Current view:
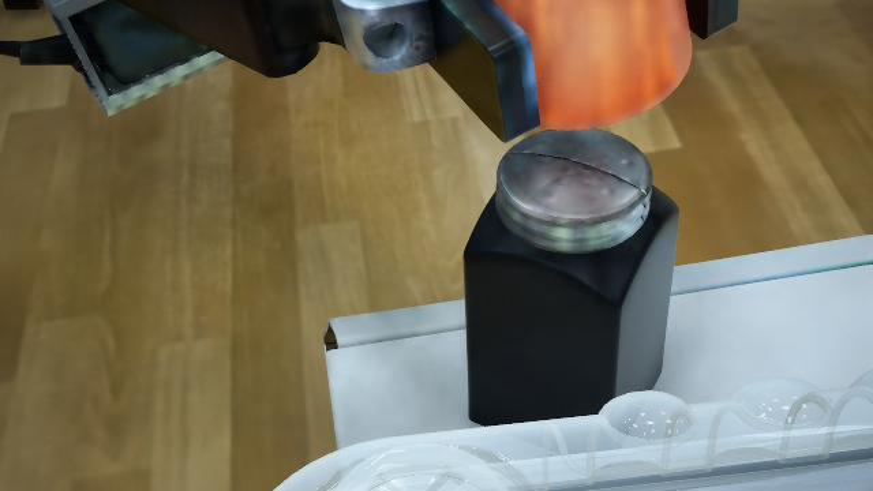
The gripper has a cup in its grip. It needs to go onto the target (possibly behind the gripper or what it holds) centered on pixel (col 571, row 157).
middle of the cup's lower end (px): [579, 57]
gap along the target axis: 23 mm
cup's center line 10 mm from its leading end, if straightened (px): [579, 10]
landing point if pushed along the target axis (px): [579, 160]

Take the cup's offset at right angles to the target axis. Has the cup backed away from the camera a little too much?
No

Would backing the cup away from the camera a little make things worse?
No

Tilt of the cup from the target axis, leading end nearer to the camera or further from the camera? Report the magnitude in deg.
further, 7°

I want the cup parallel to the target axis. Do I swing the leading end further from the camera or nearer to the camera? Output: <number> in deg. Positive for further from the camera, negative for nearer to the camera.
-7

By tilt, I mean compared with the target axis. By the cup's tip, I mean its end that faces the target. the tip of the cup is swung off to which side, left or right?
right

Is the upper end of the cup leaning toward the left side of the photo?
Yes
